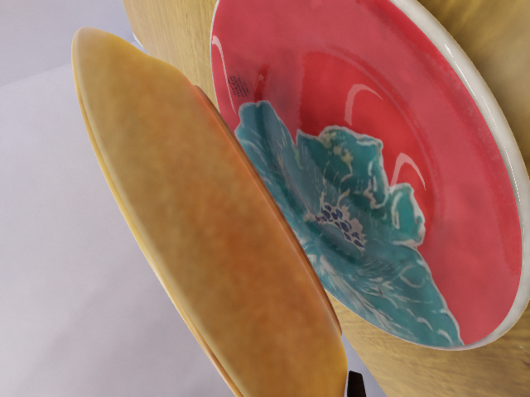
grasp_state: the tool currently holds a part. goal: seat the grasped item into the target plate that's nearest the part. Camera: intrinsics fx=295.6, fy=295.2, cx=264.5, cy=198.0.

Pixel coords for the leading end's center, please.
(265, 209)
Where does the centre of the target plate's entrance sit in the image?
(306, 183)
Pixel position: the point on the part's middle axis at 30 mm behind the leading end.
(214, 238)
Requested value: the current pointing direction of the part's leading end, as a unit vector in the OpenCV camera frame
[0.86, -0.50, 0.08]
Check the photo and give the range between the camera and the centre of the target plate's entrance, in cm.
17.6 cm
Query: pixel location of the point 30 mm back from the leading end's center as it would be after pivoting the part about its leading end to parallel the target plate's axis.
(215, 239)
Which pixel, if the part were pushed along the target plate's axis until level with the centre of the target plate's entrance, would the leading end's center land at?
(313, 179)
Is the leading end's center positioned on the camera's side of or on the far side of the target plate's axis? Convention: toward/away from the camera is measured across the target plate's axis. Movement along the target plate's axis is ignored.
camera's side
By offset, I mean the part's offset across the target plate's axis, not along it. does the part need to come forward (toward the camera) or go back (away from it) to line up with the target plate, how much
back, 10.2 mm
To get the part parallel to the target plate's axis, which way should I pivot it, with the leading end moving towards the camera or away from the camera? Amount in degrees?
away, 13°
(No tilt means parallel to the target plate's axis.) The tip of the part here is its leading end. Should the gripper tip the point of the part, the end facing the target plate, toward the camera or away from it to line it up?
Away from it
